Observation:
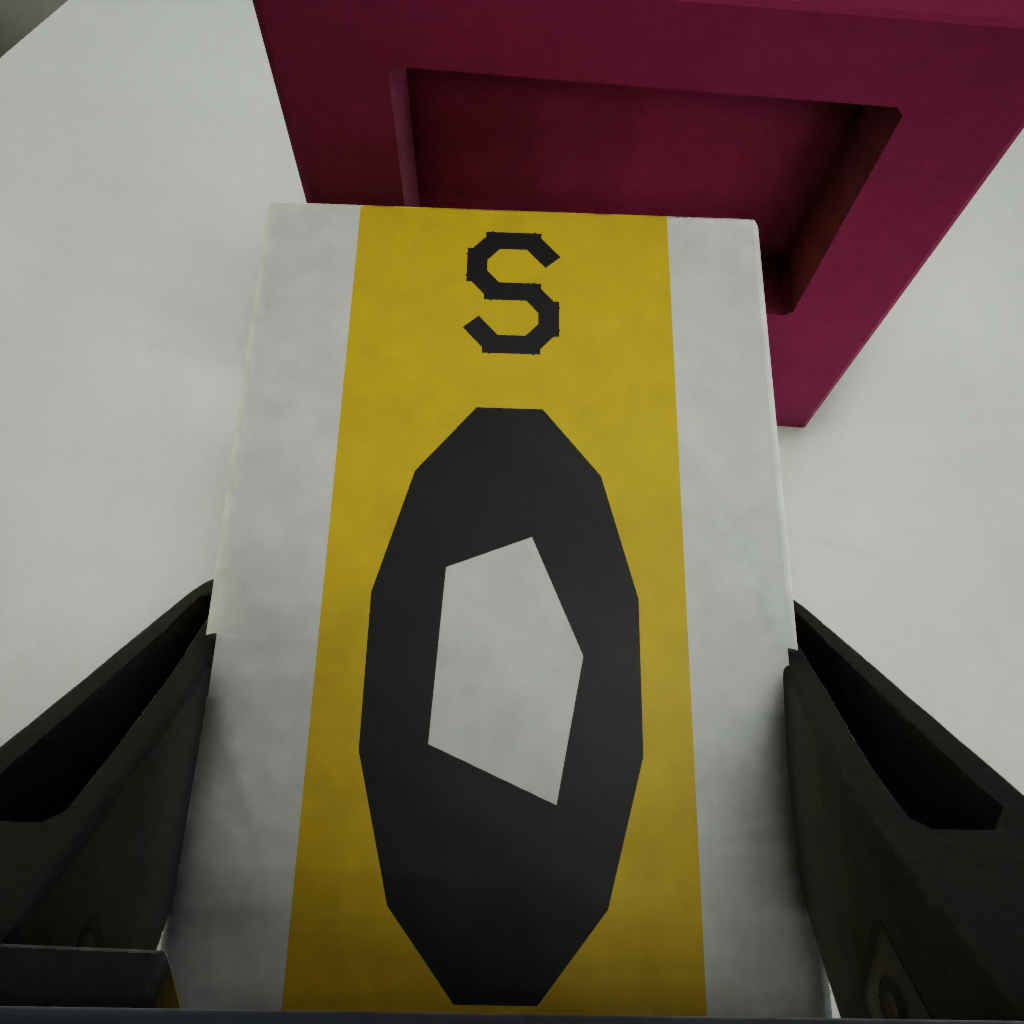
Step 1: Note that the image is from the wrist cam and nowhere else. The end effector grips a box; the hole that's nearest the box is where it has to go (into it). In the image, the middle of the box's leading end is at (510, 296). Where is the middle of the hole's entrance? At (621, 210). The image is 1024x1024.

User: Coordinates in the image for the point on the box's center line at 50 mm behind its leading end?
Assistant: (502, 597)
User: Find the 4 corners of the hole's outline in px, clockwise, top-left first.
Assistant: (387, 65), (906, 108), (790, 315), (414, 284)
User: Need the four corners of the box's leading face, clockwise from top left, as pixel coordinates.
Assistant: (266, 195), (759, 213), (688, 370), (324, 358)
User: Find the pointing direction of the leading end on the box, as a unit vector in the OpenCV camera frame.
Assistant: [0.02, -0.94, 0.34]
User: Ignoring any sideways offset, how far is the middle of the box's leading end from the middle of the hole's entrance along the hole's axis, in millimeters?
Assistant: 15.0 mm
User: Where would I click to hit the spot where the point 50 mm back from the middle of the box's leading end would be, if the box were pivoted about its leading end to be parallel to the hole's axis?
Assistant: (482, 591)
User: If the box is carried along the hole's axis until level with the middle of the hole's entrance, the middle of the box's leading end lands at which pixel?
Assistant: (517, 224)
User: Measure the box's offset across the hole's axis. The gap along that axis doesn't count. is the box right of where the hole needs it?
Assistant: no
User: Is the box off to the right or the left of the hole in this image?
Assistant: The left
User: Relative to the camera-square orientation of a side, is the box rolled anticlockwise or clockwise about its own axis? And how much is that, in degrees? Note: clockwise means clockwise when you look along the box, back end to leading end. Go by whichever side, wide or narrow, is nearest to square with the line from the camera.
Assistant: clockwise, 1 degree
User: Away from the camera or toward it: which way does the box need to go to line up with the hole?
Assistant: toward
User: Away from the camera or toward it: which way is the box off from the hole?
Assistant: away
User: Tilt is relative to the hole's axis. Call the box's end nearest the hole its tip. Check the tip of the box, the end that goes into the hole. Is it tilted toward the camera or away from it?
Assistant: Toward the camera
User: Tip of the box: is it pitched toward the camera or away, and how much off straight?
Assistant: Toward, 3°
